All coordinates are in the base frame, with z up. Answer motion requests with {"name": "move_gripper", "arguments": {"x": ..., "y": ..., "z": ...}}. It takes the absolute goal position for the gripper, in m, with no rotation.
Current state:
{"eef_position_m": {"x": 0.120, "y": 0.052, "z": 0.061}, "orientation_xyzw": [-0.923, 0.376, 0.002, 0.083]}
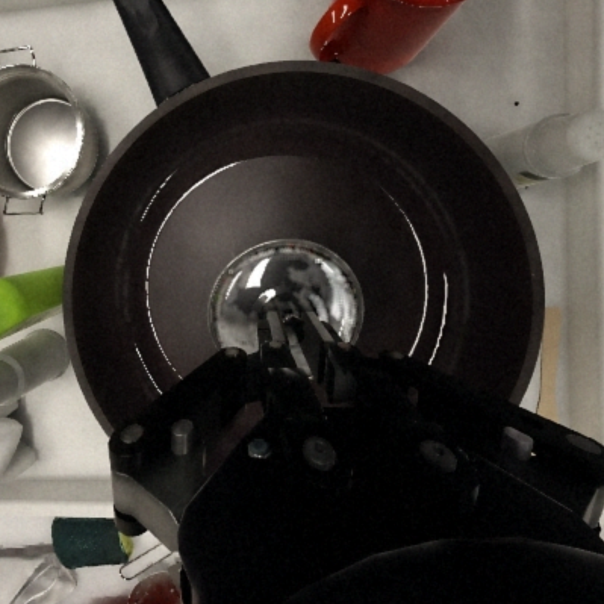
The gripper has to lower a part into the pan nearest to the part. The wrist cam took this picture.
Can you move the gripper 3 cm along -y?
{"name": "move_gripper", "arguments": {"x": 0.120, "y": 0.022, "z": 0.061}}
